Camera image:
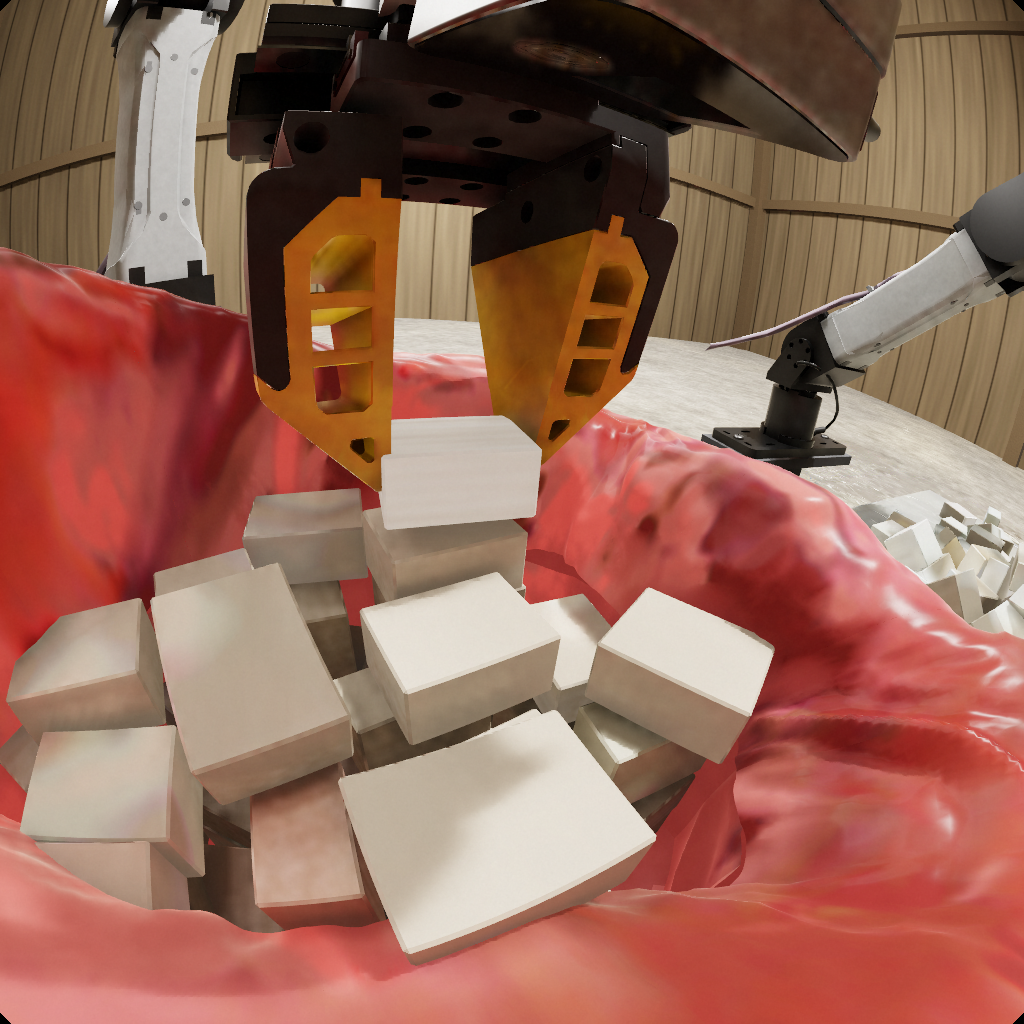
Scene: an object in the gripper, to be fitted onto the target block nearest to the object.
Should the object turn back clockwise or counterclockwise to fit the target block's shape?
counterclockwise

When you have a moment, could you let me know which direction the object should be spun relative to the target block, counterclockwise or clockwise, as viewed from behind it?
Counterclockwise

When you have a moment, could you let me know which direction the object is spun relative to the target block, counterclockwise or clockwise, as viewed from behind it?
Clockwise

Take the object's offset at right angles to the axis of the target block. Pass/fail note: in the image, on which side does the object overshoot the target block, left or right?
Right

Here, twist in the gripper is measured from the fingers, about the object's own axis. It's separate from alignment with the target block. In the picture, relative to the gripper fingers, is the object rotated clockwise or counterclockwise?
It's rotated clockwise.

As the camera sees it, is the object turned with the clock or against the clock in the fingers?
with

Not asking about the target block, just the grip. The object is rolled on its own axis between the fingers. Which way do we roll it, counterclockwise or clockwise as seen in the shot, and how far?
Counterclockwise, 12°
